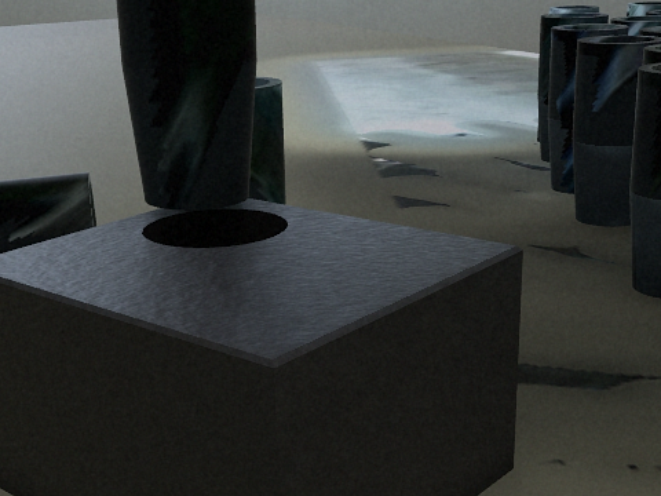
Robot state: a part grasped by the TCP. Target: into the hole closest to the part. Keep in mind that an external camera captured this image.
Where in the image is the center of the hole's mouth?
[215, 227]

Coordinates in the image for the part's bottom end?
[197, 197]

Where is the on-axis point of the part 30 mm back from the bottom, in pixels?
[187, 25]

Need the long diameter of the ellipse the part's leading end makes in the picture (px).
105 px

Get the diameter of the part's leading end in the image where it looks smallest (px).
24 px

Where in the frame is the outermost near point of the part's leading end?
[197, 210]

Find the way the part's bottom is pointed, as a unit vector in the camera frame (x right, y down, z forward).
[0.02, 0.94, 0.35]

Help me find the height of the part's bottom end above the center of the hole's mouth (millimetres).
2 mm

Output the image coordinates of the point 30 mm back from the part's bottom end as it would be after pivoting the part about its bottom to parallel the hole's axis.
[184, 26]

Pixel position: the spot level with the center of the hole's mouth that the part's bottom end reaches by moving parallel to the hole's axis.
[197, 208]

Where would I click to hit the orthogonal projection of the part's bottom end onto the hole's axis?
[214, 215]

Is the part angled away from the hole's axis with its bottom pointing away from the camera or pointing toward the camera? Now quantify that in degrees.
toward, 0.5°

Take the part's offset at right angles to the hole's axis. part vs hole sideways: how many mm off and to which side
3 mm, left

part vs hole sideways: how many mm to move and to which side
3 mm, right

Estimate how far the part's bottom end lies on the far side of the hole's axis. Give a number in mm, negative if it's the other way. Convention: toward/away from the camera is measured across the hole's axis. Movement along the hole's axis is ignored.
13

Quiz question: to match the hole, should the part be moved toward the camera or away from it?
Toward it
